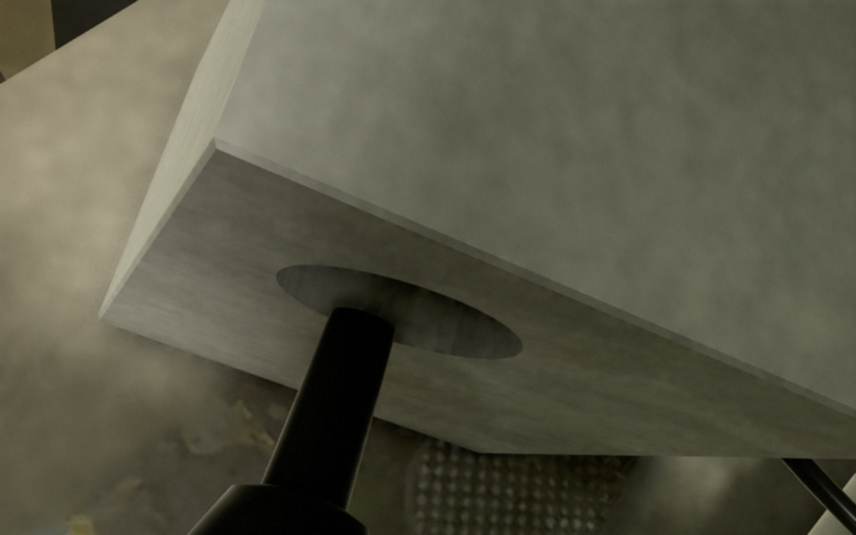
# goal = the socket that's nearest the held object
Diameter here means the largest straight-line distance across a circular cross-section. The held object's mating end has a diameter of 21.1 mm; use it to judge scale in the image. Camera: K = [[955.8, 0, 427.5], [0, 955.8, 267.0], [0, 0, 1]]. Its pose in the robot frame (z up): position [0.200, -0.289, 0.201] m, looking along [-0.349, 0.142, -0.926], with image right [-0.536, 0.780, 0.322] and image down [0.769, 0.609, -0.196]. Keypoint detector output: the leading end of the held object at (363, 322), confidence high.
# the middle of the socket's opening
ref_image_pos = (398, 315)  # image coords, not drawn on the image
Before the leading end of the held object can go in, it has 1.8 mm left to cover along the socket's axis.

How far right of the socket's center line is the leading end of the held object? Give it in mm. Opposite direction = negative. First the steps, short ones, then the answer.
Leading end at (363, 322), socket at (398, 315)
Gap along the axis ≈ 1.8 mm
Pushed straight in, it lands at (368, 307)
Its miss has a component of 31.9 px left
Scale that way ≈ 9.52 px/mm
Offset = 31.9 / 9.52 = 3.4 mm
=> -3.4

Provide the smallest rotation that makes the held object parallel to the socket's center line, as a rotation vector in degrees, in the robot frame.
[-2, 6, 2]

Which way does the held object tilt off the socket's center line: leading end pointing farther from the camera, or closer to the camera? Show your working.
Leading end at (363, 322)
10 mm back along its center line: (332, 412)
If it were straight, that would be at (334, 414)
The difference has a component of 1.3 px closer to the camera
At about 1.21 px/mm, that's 1.3 / 1.21 = 1.1 mm
Its tail end leans asin(1.1 / 10) = 6° that way, so its leading end points farther from the camera
=> Farther

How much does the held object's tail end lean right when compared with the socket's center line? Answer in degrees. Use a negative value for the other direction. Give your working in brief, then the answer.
Leading end at (363, 322)
10 mm back along its center line: (332, 412)
If it were straight, that would be at (334, 414)
The difference has a component of 1.9 px left
At about 9.9 px/mm, that's 1.9 / 9.9 = 0.2 mm
Its tail end leans asin(0.2 / 10) = 1° that way, so its leading end points right
=> -1

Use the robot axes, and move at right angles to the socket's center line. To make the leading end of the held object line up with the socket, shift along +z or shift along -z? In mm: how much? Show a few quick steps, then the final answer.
Move right ≈ 3.3 mm, along [-0.30, 0.93, 0.22]
Move farther from the camera ≈ -0.4 mm, along [-0.07, 0.21, -0.98]
z: 3.3 × 0.22 + -0.4 × -0.98 = 1.1 mm
=> +z, 1.1 mm
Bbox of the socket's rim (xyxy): [276, 264, 522, 358]
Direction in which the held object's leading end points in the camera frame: [0.28, -0.88, 0.39]
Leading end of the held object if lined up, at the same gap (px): (393, 331)
